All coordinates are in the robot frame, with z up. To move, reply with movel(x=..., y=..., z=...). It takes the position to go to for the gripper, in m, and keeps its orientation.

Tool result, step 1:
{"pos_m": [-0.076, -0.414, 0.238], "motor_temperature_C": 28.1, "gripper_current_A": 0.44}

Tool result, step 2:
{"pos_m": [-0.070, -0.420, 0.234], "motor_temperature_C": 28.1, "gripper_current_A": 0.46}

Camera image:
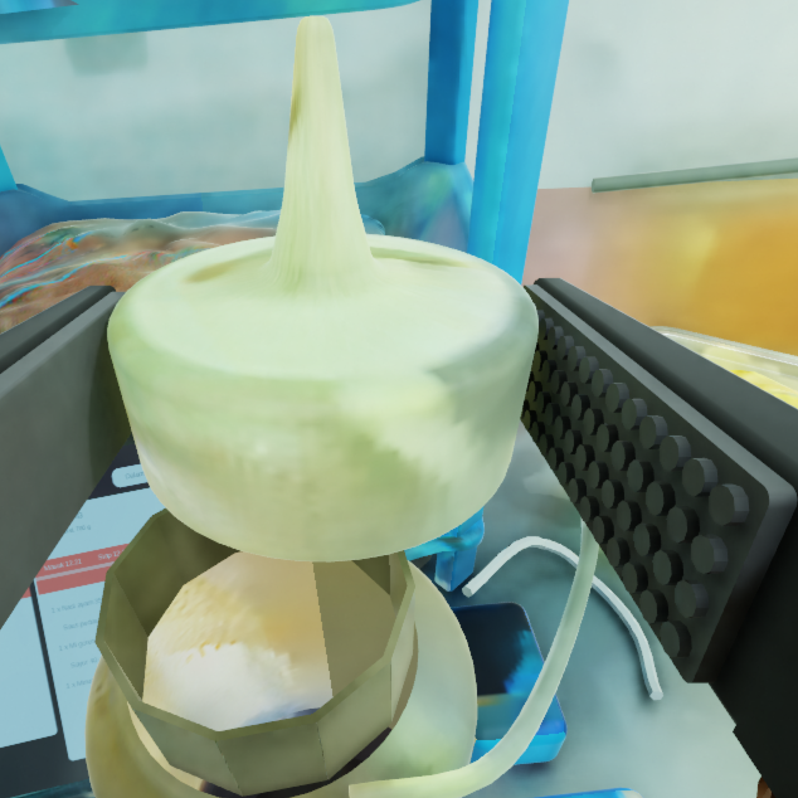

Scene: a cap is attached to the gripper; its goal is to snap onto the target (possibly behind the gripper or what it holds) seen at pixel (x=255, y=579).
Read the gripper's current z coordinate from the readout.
0.234

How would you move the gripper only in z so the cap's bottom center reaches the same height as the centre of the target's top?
movel(x=-0.070, y=-0.420, z=0.214)

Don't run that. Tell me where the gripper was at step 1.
[-0.076, -0.414, 0.238]
